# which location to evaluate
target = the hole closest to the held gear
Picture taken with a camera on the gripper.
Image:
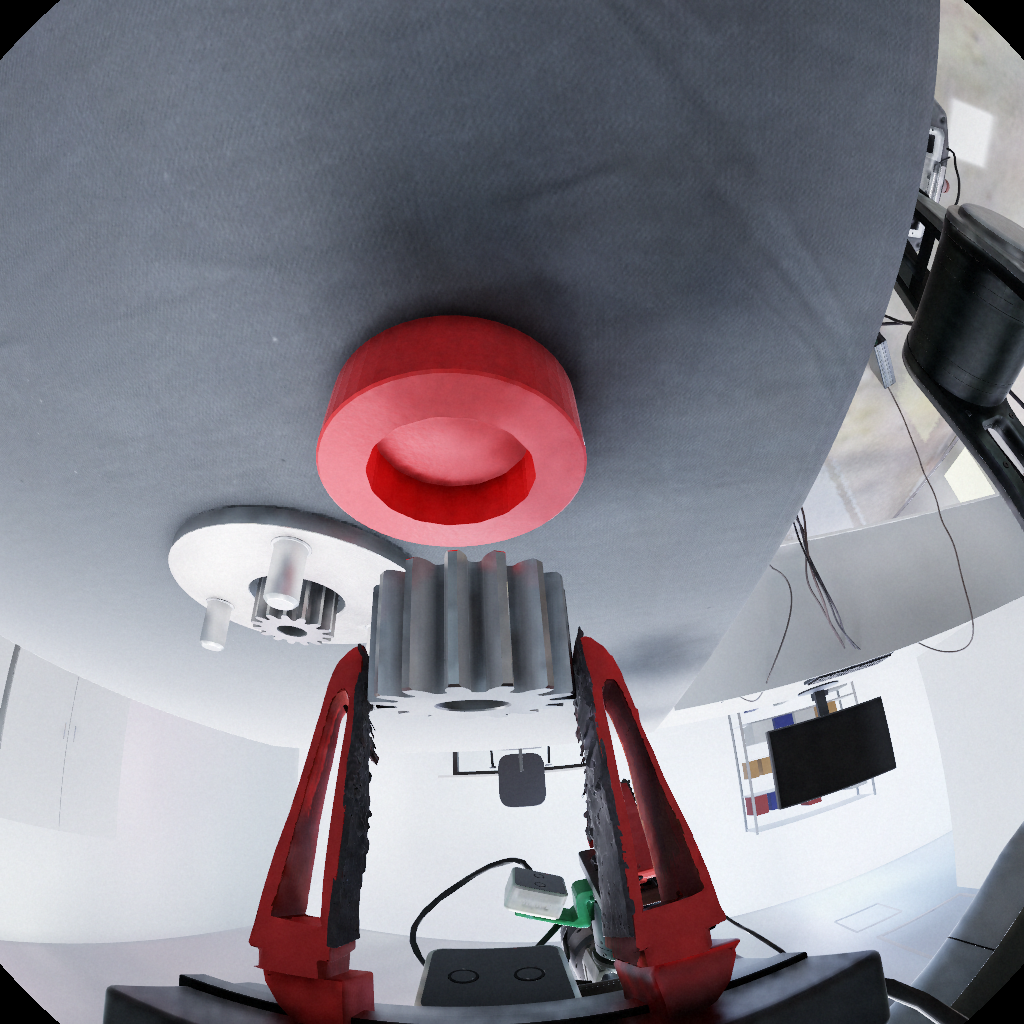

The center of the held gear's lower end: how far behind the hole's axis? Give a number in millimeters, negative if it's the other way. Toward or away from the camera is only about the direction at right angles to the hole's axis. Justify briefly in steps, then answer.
Leading end at (469, 593), hole at (450, 478)
Gap along the axis ≈ 34.2 mm
Pushed straight in, it lands at (468, 473)
Its miss has a component of 5.2 px toward the viewer
Scale that way ≈ 2.38 px/mm
Offset = 5.2 / 2.38 = 2.2 mm
Final answer: -2.2
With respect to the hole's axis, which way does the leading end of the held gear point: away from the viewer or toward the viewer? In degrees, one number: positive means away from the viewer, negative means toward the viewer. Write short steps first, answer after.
If it were straight, the held gear would be seen about 65° from end-on
It's seen about 67° from end-on
Its rear end leans 67 - 65 = 2° away from the viewer, so its leading end points toward the viewer
Final answer: -2
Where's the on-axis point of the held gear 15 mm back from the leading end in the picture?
(471, 658)
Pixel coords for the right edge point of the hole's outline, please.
(535, 480)
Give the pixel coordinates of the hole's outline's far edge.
(451, 525)
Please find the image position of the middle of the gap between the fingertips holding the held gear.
(471, 645)
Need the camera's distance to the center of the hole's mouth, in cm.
12.6 cm
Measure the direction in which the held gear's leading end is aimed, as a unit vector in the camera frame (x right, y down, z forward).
[-0.06, -0.84, 0.53]
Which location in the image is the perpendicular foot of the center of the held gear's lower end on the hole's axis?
(448, 597)
